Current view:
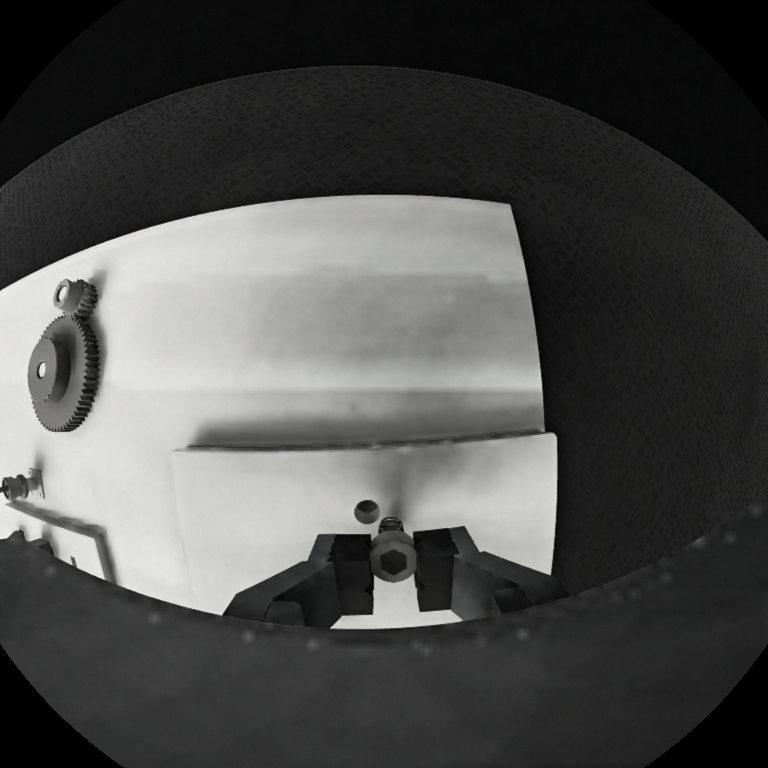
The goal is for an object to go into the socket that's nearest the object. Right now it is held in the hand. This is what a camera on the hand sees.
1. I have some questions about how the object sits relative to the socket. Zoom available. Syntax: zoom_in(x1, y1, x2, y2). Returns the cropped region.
zoom_in(330, 470, 450, 590)
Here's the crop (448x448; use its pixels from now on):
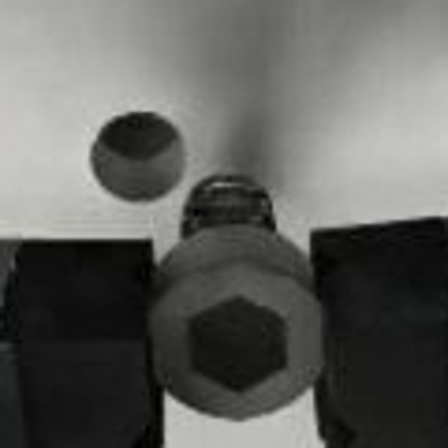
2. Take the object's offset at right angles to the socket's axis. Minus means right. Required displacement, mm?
7.2 mm
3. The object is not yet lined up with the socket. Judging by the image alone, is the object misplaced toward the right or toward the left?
Toward the right
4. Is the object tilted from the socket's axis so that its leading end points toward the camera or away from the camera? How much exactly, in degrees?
away, 1 deg
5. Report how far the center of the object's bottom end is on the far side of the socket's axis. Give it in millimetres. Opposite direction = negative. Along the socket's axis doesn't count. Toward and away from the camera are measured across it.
5.2
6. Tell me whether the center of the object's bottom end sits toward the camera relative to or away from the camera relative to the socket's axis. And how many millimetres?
away, 5.2 mm
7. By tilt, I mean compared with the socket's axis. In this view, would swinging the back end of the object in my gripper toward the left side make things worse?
Yes
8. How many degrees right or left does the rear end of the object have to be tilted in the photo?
3° right.
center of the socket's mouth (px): [139, 157]
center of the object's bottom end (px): [227, 213]
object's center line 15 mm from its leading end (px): [232, 274]
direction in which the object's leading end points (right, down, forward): [-0.01, 0.11, 0.99]
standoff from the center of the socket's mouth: 4.3 mm
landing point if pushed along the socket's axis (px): [223, 197]
